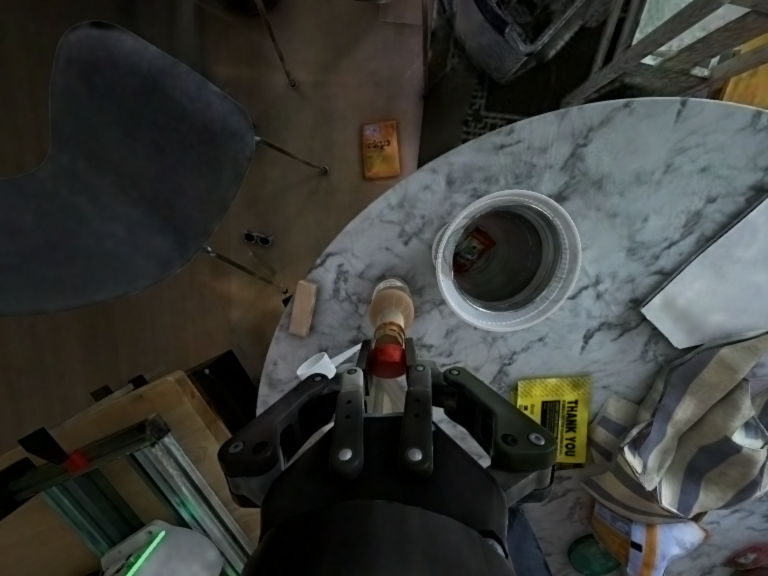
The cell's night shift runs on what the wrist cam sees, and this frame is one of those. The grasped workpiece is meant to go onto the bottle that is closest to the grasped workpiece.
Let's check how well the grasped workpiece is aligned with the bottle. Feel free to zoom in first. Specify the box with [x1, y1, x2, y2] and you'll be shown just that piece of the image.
[350, 300, 450, 400]
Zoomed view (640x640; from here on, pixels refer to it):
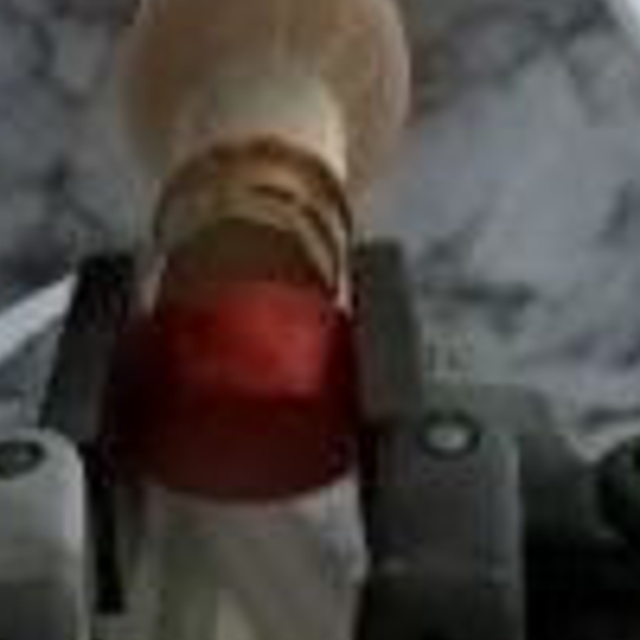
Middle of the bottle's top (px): (241, 299)
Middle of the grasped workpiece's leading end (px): (243, 344)
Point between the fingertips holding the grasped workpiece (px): (249, 323)
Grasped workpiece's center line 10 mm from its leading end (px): (241, 427)
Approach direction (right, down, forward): [0.05, -0.22, 0.97]
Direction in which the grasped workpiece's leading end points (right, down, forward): [0.03, -0.69, 0.72]
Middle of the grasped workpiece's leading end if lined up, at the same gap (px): (237, 352)
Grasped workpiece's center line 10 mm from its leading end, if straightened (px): (240, 389)
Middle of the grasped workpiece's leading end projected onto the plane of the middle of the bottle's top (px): (246, 291)
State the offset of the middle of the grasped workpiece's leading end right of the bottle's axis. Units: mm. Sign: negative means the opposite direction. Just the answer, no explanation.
1
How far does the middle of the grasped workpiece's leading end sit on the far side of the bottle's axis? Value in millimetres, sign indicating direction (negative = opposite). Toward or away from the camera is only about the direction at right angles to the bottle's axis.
-1
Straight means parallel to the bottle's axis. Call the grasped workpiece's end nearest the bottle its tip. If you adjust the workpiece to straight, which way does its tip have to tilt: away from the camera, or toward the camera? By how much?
Away from the camera, 31 degrees
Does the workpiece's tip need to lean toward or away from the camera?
It needs to lean away from the camera.
